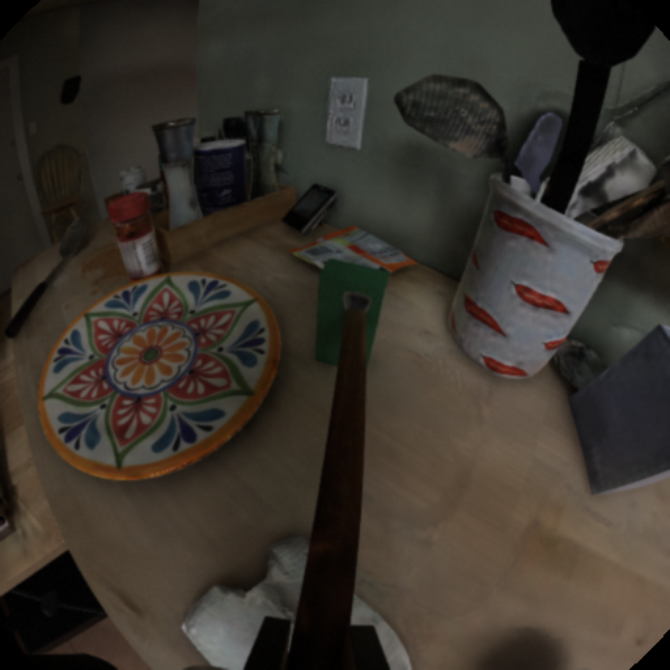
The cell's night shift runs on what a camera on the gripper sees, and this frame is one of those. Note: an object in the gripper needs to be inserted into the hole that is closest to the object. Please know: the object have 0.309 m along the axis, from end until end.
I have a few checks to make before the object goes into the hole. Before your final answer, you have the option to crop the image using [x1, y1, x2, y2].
[290, 260, 430, 400]
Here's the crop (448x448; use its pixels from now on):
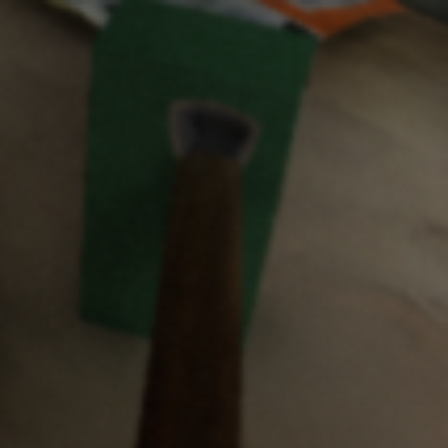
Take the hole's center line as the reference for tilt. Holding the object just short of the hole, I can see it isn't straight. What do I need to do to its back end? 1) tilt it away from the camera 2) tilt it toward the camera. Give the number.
1
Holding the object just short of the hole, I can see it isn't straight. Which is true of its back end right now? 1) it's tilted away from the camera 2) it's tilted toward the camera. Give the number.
2
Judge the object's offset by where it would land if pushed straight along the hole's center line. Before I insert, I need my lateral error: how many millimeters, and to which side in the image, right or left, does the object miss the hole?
2.4 mm, right
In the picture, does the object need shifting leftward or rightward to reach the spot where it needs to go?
It needs shifting leftward.
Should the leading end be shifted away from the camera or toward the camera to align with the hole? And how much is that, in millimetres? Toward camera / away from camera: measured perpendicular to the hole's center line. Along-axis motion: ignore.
toward, 1.8 mm
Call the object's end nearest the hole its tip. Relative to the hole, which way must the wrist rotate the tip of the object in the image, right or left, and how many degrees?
Right, 8 degrees
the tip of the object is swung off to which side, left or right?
left
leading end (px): [207, 176]
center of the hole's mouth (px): [212, 136]
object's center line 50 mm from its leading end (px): [196, 305]
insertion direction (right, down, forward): [0.29, -0.64, 0.71]
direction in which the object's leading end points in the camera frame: [0.09, -0.53, 0.84]
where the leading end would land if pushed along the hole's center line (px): [219, 146]
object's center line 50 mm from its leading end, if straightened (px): [143, 332]
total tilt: 15°
